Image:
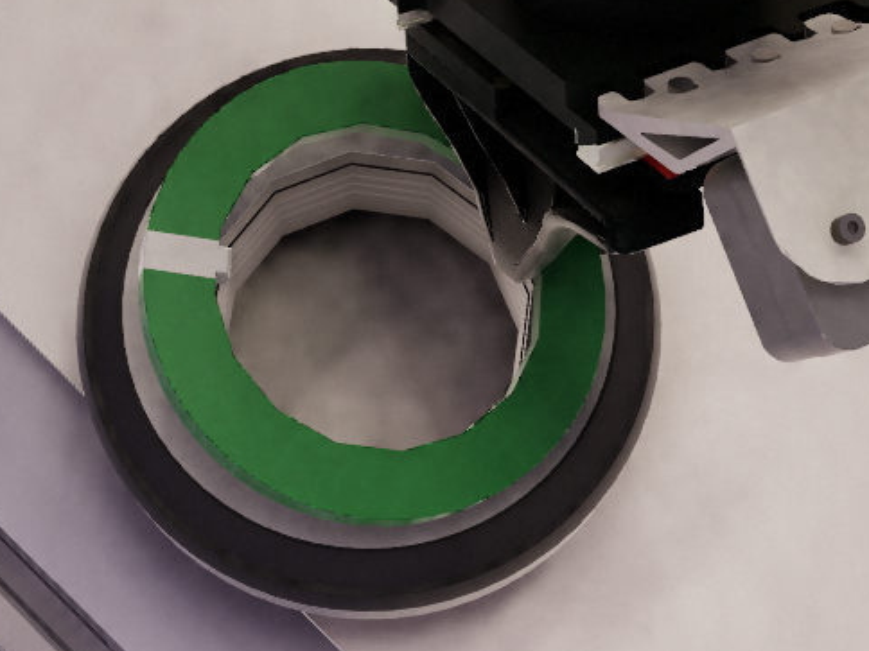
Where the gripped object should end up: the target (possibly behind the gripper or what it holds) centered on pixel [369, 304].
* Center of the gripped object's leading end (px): (372, 295)
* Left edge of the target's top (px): (113, 311)
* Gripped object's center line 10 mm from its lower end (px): (381, 285)
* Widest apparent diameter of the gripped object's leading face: 466 px
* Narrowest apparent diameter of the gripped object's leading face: 433 px
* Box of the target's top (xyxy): [114, 68, 622, 555]
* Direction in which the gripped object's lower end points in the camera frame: [-0.28, 0.21, 0.94]
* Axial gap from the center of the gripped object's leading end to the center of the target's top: 18.0 mm
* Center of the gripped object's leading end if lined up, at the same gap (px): (369, 285)
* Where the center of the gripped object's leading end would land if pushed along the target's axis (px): (372, 314)
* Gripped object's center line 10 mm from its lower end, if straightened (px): (371, 284)
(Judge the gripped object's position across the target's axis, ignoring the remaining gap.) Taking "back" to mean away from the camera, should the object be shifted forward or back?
back
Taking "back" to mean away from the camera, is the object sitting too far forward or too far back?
too far forward
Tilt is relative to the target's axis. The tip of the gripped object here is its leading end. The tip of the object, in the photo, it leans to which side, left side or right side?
left
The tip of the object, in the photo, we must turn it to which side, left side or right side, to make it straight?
right
